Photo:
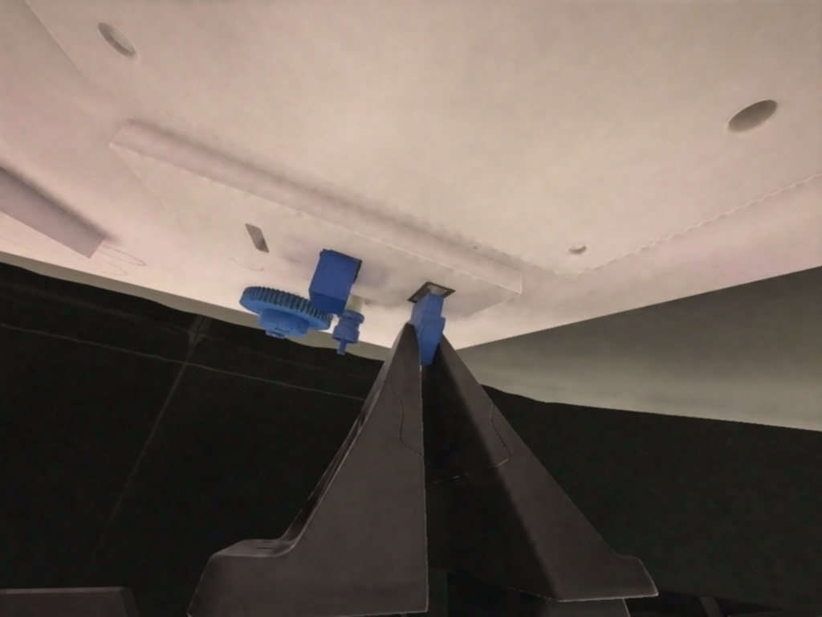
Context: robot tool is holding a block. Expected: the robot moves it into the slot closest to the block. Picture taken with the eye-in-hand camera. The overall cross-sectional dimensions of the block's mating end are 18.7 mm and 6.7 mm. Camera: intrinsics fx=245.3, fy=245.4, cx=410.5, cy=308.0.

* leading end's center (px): (427, 301)
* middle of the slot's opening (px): (428, 296)
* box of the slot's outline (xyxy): [410, 284, 450, 306]
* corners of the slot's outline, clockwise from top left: (410, 300), (429, 284), (450, 291), (428, 306)
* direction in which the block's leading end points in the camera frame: [0.19, -0.92, 0.33]
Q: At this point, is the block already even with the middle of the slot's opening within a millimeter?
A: yes
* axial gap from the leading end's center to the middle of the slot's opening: 1 mm
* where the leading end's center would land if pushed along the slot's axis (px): (427, 300)
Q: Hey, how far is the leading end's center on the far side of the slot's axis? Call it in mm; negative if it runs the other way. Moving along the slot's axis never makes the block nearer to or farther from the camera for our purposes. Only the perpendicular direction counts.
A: 4
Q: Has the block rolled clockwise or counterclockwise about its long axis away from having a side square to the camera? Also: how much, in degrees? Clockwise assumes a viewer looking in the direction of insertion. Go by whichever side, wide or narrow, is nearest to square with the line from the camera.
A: clockwise, 20°
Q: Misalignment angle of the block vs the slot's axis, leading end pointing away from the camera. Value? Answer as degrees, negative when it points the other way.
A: 0
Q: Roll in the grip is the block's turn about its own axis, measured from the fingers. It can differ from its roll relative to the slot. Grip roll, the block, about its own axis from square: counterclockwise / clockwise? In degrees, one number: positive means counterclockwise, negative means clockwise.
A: 0
